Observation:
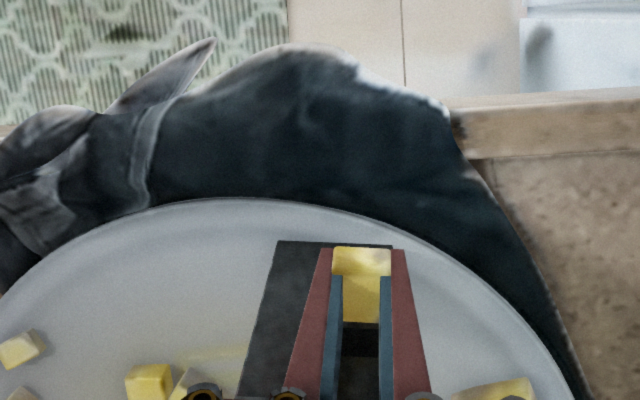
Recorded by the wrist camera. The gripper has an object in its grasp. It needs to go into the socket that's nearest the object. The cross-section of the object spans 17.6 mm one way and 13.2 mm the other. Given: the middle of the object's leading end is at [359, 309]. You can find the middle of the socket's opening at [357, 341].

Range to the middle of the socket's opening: 19.8 cm
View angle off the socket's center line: 61°
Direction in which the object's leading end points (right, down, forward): [-0.01, 0.86, 0.51]
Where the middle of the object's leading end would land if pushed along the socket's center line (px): [358, 327]
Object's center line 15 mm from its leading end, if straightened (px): [361, 264]
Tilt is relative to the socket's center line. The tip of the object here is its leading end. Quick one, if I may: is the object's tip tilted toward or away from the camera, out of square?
Away
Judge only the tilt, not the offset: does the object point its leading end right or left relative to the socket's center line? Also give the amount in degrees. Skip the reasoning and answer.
0°
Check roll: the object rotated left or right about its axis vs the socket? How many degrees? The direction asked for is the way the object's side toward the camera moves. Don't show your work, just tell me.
Left, 3°
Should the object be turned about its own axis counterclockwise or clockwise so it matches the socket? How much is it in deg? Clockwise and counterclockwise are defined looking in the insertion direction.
Counterclockwise, 3°
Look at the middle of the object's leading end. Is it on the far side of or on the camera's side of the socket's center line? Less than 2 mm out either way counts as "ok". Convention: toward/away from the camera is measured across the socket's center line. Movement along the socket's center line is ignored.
Far side
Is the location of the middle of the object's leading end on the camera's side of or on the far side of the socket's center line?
Far side
